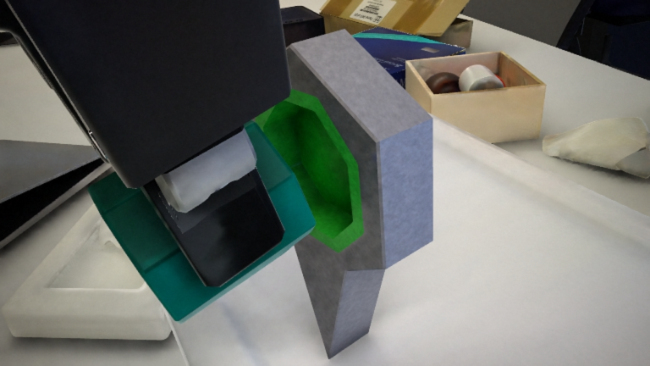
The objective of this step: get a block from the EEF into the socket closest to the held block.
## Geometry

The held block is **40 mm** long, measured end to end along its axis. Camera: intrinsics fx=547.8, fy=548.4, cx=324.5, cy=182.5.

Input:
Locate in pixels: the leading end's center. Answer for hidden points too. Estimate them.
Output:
[270, 172]
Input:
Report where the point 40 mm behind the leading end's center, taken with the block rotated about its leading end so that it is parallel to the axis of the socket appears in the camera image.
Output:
[123, 233]
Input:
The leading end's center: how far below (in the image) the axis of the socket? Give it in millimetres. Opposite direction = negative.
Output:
-3
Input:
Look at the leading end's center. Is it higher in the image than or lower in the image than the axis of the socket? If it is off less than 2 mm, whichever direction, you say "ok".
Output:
higher
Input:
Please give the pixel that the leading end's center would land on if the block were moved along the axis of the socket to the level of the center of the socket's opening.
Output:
[306, 157]
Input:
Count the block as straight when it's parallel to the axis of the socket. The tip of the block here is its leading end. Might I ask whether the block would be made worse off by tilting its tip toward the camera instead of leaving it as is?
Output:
Yes
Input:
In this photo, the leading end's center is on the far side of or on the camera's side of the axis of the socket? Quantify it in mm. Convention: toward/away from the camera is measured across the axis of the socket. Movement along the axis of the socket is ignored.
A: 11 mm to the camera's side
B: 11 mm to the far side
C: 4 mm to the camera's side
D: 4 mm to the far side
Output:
C
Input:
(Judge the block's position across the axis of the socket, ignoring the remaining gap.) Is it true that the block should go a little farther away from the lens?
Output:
Yes
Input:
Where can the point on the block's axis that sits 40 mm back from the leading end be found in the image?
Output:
[135, 260]
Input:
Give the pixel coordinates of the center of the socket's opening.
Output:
[305, 171]
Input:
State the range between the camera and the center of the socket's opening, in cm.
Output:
15.4 cm
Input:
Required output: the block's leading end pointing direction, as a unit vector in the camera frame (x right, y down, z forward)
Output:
[0.78, -0.54, 0.32]
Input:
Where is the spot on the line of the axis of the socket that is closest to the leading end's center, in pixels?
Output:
[270, 186]
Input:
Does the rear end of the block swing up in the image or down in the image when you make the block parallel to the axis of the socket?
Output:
up
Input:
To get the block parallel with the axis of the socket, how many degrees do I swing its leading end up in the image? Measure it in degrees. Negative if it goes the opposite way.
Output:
-9.9
